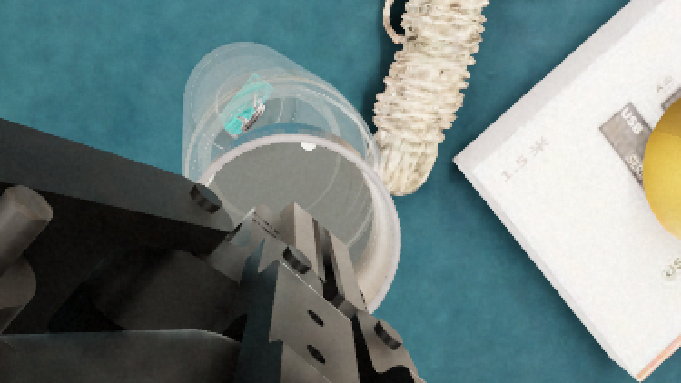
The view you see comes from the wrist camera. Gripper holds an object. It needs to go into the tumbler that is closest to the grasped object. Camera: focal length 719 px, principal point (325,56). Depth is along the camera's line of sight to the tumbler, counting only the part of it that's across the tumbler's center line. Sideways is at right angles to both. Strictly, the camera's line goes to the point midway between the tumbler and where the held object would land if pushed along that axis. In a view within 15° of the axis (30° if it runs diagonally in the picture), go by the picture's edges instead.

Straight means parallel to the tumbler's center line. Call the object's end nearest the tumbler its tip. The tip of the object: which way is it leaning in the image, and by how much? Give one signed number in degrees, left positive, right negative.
-7°

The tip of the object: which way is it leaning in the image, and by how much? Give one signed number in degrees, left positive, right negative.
-7°

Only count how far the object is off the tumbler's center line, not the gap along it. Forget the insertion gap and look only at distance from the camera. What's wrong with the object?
Too close to the camera.

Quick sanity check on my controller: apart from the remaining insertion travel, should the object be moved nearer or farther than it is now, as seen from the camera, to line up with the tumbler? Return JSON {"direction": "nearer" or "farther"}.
{"direction": "farther"}

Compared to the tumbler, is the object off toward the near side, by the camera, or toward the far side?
Toward the near side, 5.0 mm.

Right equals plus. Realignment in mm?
3.9 mm
